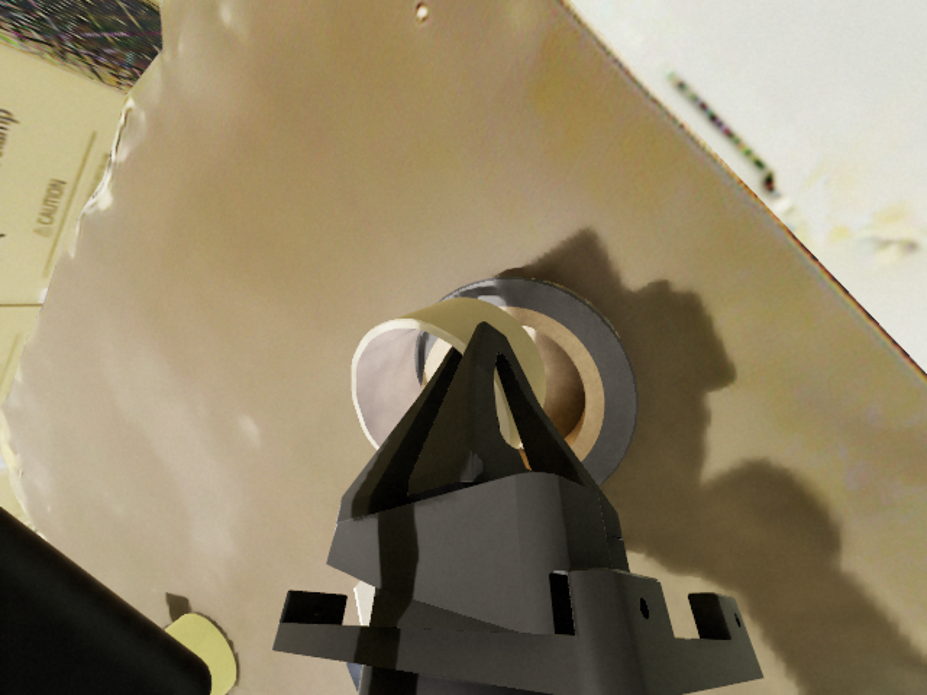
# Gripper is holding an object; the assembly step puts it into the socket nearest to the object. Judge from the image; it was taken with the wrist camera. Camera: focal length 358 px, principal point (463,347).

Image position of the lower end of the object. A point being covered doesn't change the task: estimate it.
(471,373)
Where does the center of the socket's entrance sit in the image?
(505,399)
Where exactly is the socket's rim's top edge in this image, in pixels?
(506,323)
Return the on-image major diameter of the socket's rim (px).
156 px
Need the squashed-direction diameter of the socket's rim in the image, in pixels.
142 px
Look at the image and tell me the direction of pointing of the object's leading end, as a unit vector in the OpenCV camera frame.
[0.50, -0.30, 0.81]
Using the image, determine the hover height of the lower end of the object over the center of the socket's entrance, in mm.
14.2 mm
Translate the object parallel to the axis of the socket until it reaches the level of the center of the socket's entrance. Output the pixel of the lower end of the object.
(479,368)
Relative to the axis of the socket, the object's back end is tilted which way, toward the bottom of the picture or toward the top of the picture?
down
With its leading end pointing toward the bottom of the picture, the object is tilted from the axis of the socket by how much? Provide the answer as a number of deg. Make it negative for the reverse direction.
-9
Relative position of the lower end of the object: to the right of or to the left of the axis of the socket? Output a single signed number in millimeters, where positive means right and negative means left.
-15.9
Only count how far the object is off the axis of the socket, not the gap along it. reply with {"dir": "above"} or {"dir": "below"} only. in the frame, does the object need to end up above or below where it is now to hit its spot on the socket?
{"dir": "below"}
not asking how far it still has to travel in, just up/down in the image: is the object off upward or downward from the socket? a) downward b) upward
b
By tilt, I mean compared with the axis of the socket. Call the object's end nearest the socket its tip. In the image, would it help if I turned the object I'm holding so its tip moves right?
No
